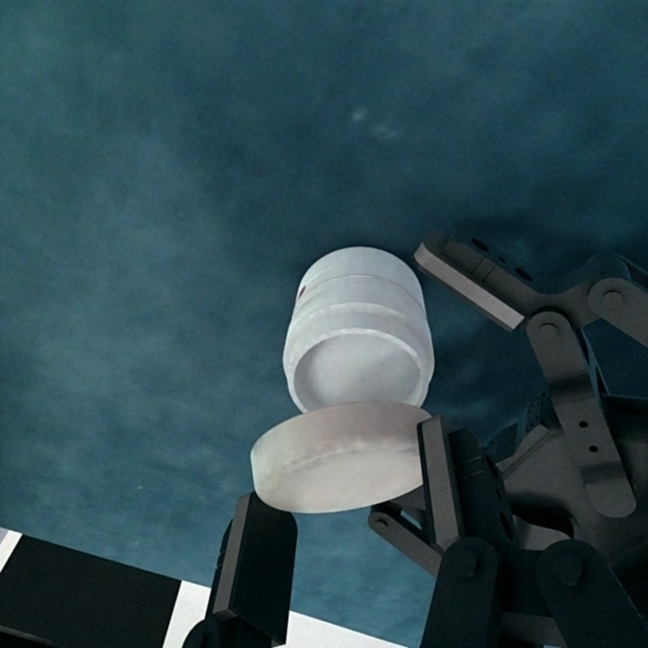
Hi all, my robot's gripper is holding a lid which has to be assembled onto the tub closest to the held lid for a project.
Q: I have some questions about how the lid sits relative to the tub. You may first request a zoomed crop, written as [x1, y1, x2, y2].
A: [220, 290, 540, 610]
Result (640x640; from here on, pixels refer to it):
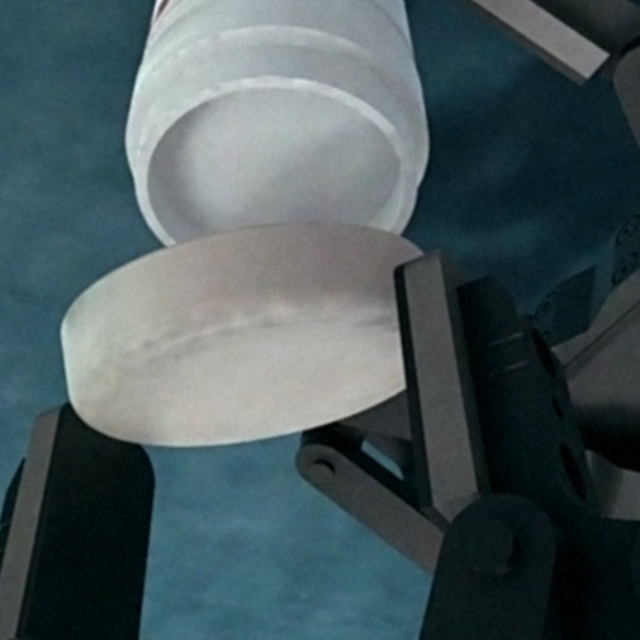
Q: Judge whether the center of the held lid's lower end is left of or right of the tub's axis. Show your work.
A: Leading end at (246, 308), tub at (274, 190)
Gap along the axis ≈ 16.1 mm
Pushed straight on, it lands at (250, 232)
Its miss has a component of 22.1 px left
Scale that way ≈ 6.3 px/mm
Offset = 22.1 / 6.3 = 3.5 mm
So: Left
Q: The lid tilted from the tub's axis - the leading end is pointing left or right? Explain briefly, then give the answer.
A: Leading end at (246, 308)
10 mm back along its center line: (259, 372)
If it were straight, that would be at (244, 361)
The difference has a component of 15.5 px right
At about 7.0 px/mm, that's 15.5 / 7.0 = 2.2 mm
Its rear end leans asin(2.2 / 10) = 13° that way, so its leading end points left
So: Left
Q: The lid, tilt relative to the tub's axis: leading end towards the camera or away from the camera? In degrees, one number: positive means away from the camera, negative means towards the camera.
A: -20
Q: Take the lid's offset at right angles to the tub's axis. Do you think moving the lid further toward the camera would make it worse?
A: No
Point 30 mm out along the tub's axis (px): (270, 340)
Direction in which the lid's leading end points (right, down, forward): [-0.16, -0.81, 0.57]
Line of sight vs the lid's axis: 68°
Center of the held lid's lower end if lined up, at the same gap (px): (272, 265)
